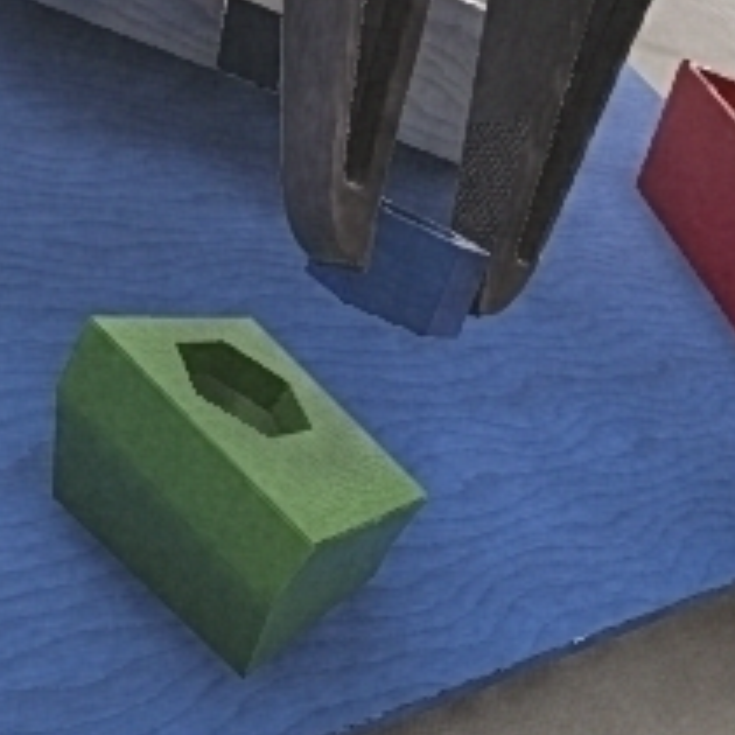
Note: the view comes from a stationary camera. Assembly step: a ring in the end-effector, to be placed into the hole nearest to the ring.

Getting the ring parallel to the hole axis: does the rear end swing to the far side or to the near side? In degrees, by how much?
8° to the near side
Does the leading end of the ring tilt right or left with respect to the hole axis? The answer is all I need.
Right
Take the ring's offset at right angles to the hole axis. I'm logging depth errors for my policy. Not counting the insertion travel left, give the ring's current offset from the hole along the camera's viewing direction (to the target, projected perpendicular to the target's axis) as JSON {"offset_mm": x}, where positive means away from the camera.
{"offset_mm": -12}
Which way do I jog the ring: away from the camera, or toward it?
away
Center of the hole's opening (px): (246, 387)
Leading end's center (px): (382, 306)
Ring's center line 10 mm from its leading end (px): (409, 233)
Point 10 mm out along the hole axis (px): (275, 338)
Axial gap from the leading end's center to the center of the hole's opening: 28 mm
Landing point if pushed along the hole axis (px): (283, 455)
